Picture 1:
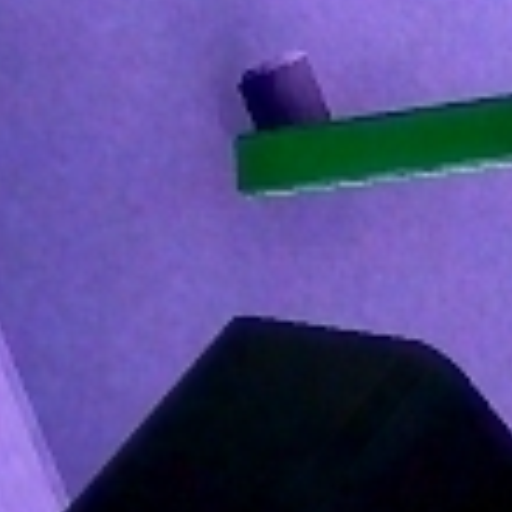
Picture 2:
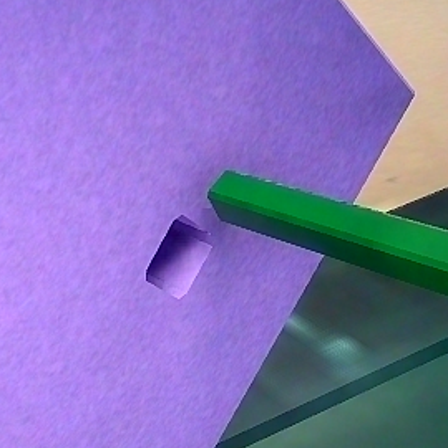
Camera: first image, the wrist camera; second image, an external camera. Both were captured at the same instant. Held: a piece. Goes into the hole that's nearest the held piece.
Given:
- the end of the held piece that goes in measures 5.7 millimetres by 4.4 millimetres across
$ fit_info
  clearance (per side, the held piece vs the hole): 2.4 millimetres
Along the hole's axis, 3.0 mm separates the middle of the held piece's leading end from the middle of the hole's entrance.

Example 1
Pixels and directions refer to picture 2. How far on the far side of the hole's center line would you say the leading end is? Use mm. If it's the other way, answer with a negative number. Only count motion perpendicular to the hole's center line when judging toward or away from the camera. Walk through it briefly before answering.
Picture 2: leading end at (224, 195), hole at (180, 257)
Picture 1: leading end at (253, 164), hole at (289, 111)
Let g be the gap along the axis, d the offset away from picture 2's camera, and s the offset downward in picture 2
s ≈ -9.0 mm
In picture 2 it looks 1.3 mm out along the axis: 0.84 g + 0.54 d + 0.02 s = 1.3
In picture 1 it looks 3.4 mm across the axis (down is positive): -0.98 d - 0.18 s = 3.4
Solving: g = 2.9 mm, d = -1.8 mm
Answer: -1.8
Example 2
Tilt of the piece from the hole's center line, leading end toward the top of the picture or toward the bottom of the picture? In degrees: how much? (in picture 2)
3 degrees down
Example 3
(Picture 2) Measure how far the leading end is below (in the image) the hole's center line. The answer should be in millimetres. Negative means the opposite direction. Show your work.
Leading end at (224, 195), hole at (180, 257)
Gap along the axis ≈ 3.0 mm
Pushed straight in, it lands at (204, 187)
Its miss has a component of 74.3 px toward the top of the picture
Scale that way ≈ 8.26 px/mm
Offset = 74.3 / 8.26 = 9.0 mm
Answer: -9.0
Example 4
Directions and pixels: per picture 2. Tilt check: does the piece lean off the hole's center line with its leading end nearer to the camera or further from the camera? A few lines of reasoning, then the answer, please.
If it were straight, the piece would be seen about 58° from end-on
It's seen about 50° from end-on
Its tail end leans 58 - 50 = 8° nearer to the camera, so its leading end points further from the camera
Answer: further
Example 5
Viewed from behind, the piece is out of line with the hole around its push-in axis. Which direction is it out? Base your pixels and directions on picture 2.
Clockwise
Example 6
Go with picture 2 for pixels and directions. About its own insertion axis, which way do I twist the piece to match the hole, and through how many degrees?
Counterclockwise, through 19 degrees.
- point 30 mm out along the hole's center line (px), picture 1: (506, 29)
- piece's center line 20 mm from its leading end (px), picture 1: (403, 143)
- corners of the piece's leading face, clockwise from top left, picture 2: (226, 166), (244, 197), (222, 223), (203, 193)
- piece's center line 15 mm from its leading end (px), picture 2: (329, 227)
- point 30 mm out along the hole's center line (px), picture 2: (402, 361)
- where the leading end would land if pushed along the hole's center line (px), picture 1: (233, 172)
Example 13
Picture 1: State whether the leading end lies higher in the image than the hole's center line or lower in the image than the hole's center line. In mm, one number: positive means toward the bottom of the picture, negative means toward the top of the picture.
3.5
